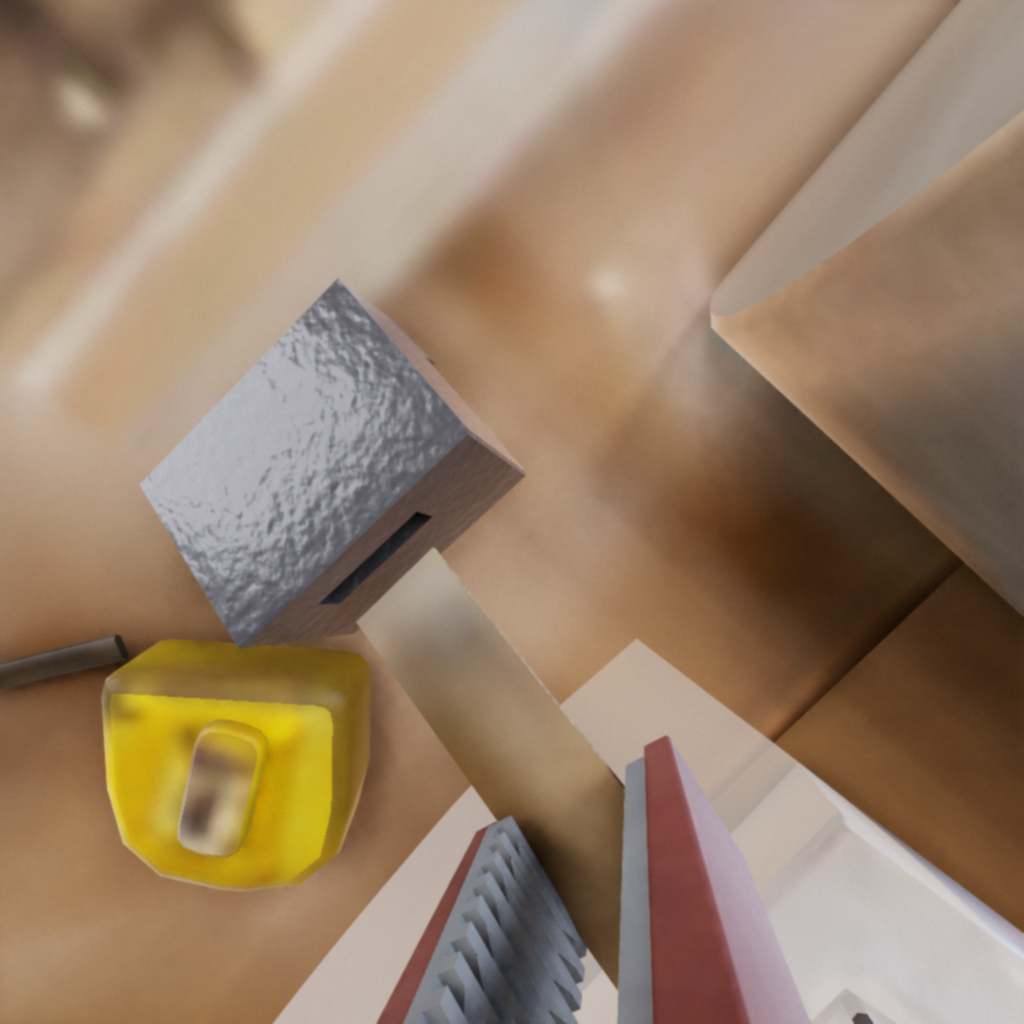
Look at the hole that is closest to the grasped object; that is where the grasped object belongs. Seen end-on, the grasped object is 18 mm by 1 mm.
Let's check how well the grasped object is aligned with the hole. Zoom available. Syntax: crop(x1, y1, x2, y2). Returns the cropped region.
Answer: crop(230, 380, 810, 960)
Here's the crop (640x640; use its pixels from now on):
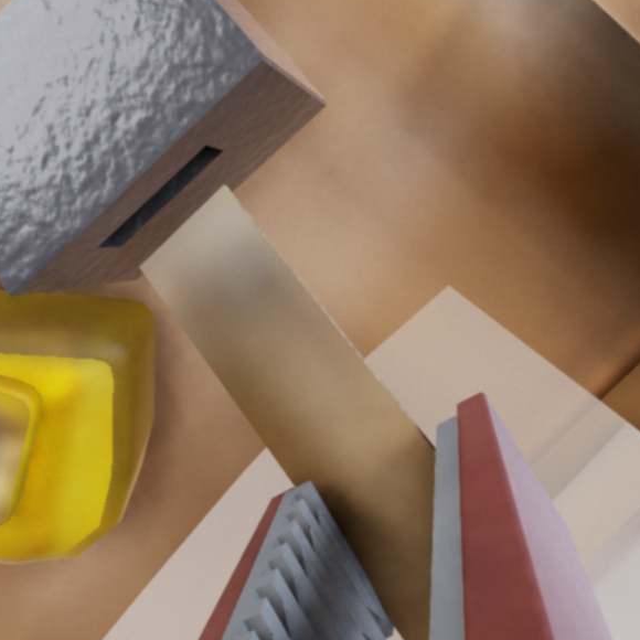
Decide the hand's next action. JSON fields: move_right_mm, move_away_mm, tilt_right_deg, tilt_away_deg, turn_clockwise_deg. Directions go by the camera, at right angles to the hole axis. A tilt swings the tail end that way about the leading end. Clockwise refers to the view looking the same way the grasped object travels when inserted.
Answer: {"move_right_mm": 0.0, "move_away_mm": 3.6, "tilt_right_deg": -1, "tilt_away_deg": 0, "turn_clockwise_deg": 2}
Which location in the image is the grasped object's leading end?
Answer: x=182, y=226
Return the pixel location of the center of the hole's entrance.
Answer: x=161, y=198
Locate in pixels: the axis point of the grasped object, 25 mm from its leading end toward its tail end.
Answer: x=288, y=367
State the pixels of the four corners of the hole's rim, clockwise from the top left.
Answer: x=97, y=247, x=206, y=145, x=223, y=150, x=120, y=246
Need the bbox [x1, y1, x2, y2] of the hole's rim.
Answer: [97, 145, 223, 247]
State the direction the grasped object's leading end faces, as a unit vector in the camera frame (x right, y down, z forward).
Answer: [-0.63, -0.73, 0.28]
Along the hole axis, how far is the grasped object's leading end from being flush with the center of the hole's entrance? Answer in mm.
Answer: 7 mm
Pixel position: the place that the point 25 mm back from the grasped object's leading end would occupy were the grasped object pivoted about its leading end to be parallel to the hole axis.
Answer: x=286, y=369
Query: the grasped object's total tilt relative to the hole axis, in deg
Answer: 1
